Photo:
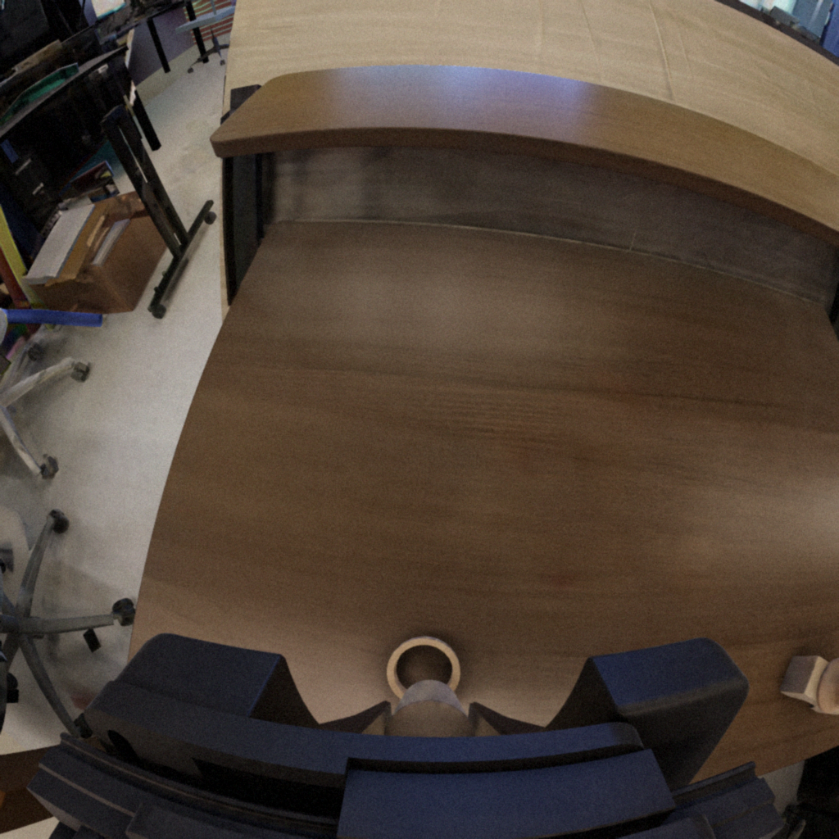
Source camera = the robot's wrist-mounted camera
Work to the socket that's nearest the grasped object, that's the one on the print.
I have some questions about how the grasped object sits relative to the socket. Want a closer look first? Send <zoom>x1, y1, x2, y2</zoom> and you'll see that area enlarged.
<zoom>350, 590, 570, 810</zoom>
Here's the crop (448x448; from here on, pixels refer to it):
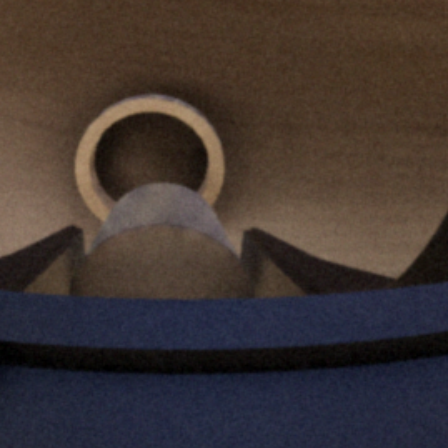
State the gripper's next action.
Swing the grasped object's tail end 5 deg down in the image, pivoting on its leading end. Move the grasped object 4 mm left and 16 mm up in the image. Then guide it straight in.
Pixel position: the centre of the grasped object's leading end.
[162, 236]
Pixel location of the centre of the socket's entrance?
[149, 168]
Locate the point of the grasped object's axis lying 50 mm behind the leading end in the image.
[162, 270]
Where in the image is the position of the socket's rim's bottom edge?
[149, 224]
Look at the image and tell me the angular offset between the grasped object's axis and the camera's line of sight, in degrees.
8 deg
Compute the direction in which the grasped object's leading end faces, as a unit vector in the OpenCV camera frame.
[0.02, 0.50, 0.87]
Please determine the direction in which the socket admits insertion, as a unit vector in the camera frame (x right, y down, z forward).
[0.04, 0.42, 0.91]
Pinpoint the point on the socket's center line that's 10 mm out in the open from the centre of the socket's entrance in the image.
[148, 174]
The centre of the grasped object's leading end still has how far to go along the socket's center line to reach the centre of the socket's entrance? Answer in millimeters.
Unclear when looking along the axis: roughly 0 to 26 mm. A side view would help.
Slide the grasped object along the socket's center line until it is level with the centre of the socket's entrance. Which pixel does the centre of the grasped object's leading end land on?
[163, 221]
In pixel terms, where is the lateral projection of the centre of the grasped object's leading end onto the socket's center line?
[147, 179]
